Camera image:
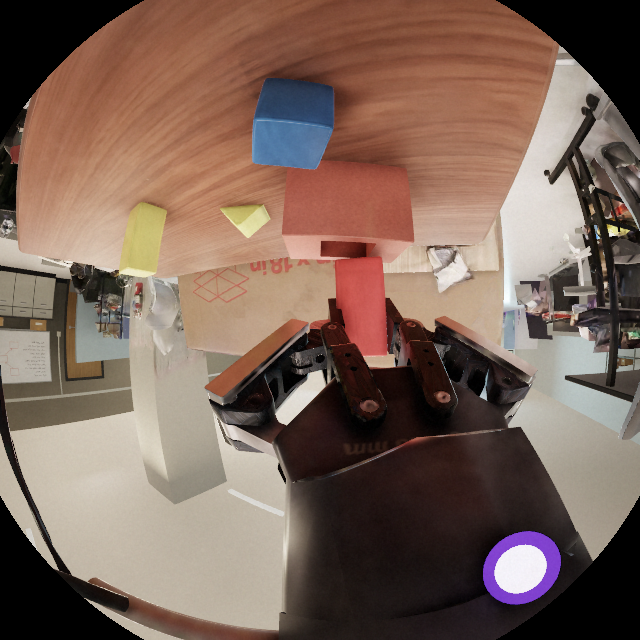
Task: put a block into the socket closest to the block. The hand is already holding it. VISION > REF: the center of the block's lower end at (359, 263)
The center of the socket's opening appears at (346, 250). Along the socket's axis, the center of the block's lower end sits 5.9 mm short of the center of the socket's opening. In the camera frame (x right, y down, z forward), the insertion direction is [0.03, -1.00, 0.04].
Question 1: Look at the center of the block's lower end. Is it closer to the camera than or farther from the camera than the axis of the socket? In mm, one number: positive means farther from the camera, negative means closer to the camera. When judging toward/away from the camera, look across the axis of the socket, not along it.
9
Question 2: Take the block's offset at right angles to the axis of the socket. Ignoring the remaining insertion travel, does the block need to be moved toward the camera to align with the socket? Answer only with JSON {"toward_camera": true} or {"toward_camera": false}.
{"toward_camera": true}
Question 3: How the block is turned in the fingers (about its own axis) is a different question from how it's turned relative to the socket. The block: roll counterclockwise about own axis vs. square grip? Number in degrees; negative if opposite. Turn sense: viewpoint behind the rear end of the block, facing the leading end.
13
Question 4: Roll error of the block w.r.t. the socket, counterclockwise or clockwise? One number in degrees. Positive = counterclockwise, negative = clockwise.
13
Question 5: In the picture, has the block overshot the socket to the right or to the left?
It has overshot to the right.
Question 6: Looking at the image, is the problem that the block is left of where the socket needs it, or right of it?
It's right of it.
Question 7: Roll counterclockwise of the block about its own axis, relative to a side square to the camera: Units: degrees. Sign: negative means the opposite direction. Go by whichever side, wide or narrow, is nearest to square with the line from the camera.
3
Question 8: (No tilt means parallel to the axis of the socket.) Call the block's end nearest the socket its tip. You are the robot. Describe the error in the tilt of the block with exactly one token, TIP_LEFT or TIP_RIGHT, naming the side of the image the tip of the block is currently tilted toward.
TIP_LEFT
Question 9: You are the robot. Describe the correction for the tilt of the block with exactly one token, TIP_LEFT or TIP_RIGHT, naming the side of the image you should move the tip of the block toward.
TIP_RIGHT
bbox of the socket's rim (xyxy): [320, 240, 376, 258]
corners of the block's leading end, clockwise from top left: (334, 258), (382, 255), (381, 267), (340, 269)
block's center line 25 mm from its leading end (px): (361, 300)
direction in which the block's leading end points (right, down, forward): [-0.03, -1.00, 0.05]
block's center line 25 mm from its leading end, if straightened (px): (359, 300)
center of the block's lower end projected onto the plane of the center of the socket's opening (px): (359, 254)
